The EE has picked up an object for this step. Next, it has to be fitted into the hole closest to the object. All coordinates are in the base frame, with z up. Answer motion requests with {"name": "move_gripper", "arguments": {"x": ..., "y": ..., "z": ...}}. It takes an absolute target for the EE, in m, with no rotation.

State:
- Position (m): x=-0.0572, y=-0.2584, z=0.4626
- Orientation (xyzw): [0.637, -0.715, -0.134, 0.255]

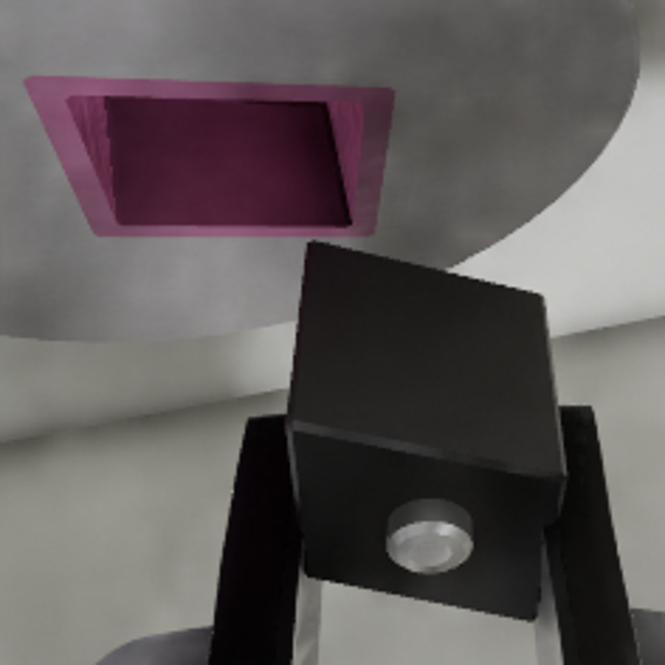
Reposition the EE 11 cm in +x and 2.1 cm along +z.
{"name": "move_gripper", "arguments": {"x": 0.0528, "y": -0.2584, "z": 0.4836}}
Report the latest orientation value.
[0.637, -0.715, -0.134, 0.255]
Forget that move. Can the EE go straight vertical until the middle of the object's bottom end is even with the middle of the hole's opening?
{"name": "move_gripper", "arguments": {"x": -0.0572, "y": -0.2584, "z": 0.4472}}
